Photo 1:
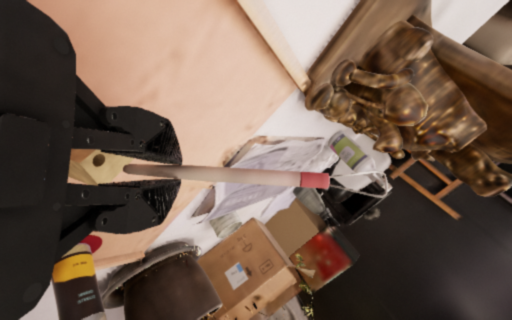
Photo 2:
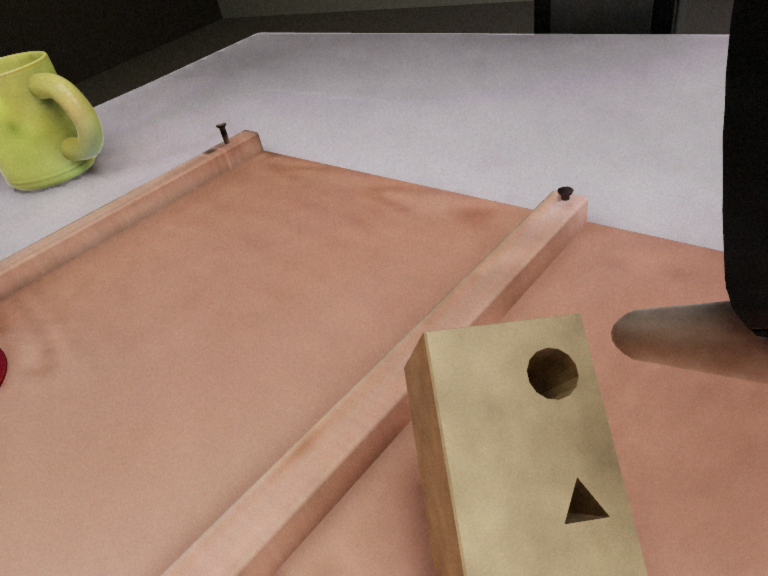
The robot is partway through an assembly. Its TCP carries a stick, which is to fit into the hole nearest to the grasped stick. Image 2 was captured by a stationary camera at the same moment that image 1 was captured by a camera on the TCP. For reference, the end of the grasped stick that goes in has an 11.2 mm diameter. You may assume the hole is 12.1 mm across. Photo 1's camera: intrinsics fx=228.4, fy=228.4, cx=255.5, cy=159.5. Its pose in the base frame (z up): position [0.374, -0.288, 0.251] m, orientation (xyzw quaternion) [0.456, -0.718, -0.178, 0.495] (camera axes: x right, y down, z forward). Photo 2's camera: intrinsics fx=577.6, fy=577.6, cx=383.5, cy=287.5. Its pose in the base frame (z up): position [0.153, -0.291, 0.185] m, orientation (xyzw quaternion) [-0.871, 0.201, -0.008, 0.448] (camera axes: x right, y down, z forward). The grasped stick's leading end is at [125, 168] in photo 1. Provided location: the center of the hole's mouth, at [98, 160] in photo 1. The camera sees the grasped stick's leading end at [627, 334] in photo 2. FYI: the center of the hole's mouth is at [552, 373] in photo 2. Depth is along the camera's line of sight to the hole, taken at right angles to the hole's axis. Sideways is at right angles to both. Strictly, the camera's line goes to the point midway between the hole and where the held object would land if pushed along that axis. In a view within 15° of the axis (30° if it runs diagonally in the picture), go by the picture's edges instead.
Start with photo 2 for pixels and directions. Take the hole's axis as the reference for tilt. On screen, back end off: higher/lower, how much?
Lower, 16°

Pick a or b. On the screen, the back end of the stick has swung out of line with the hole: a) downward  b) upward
a

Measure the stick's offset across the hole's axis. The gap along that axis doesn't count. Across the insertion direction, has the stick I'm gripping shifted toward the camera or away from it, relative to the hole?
It has shifted away from the camera.

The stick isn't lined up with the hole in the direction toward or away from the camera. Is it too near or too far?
Too far
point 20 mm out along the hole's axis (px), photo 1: [116, 166]
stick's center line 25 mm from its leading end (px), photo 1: [153, 170]
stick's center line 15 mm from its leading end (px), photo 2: [680, 336]
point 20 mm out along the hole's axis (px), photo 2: [588, 354]
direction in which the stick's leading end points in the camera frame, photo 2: [-0.12, 0.06, 0.99]
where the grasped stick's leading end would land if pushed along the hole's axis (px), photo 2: [562, 369]
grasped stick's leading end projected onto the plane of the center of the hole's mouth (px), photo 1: [96, 158]

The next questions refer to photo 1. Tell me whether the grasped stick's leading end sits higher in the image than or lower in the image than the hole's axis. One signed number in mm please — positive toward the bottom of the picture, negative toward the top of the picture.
-0.6

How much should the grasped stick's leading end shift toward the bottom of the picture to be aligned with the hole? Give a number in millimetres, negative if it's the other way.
0.6

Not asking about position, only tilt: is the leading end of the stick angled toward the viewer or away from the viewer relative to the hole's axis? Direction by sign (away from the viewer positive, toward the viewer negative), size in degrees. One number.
-7
